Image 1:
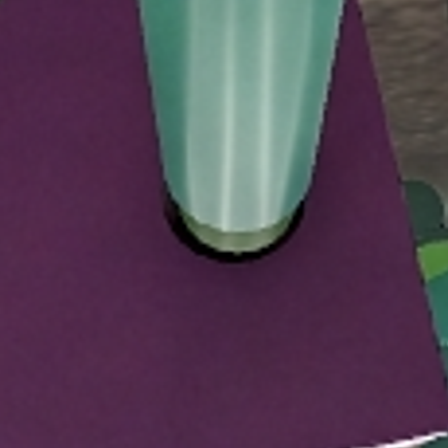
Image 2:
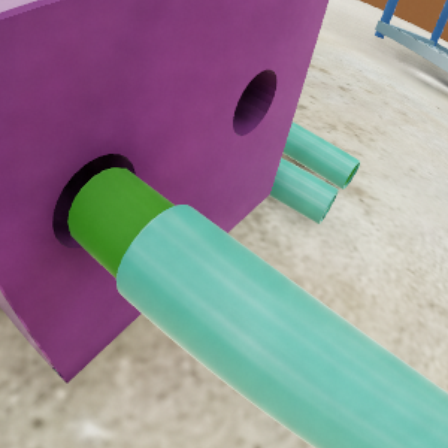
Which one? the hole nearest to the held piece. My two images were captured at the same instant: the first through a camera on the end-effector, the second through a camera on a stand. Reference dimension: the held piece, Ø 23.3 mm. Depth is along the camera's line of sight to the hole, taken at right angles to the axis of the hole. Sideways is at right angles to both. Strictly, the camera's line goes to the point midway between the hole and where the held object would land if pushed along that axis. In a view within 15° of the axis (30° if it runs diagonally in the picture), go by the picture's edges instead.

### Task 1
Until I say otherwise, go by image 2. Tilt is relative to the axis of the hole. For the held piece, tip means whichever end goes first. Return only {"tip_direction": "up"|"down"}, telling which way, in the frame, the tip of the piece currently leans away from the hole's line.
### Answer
{"tip_direction": "up"}

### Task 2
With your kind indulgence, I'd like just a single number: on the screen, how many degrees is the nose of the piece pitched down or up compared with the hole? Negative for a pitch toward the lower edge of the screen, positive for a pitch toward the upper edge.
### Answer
+2°

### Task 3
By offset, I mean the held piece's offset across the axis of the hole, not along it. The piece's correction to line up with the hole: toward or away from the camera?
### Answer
Away

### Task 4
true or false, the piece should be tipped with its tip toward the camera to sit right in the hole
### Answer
false
